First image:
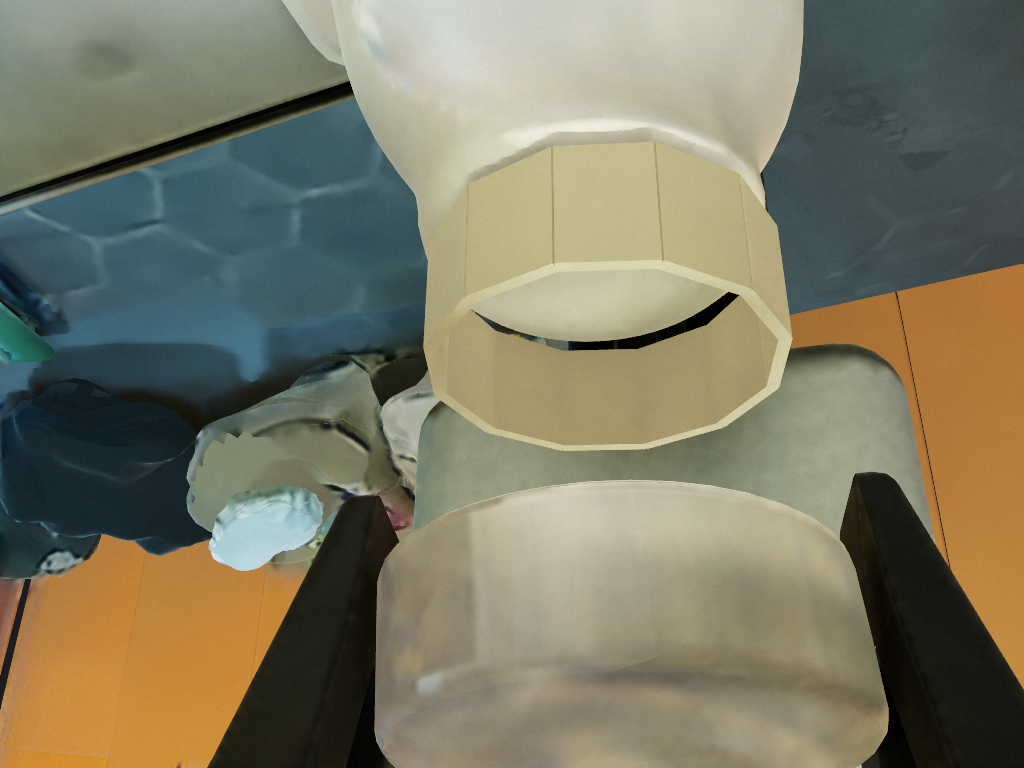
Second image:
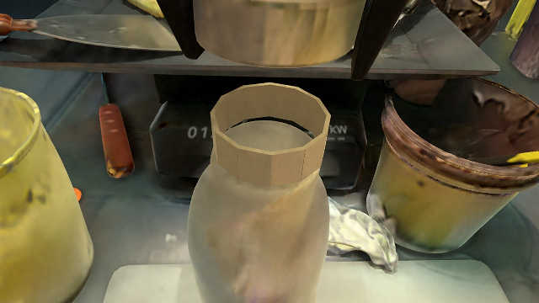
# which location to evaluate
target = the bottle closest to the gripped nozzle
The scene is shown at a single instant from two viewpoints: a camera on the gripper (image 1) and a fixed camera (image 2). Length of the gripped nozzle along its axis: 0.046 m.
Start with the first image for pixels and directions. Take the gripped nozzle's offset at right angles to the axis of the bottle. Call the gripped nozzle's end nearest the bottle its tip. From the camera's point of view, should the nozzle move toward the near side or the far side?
Toward the far side.
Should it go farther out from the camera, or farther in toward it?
Farther out from the camera, 2.7 mm.
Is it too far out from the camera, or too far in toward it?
Too far in toward the camera, 2.7 mm.
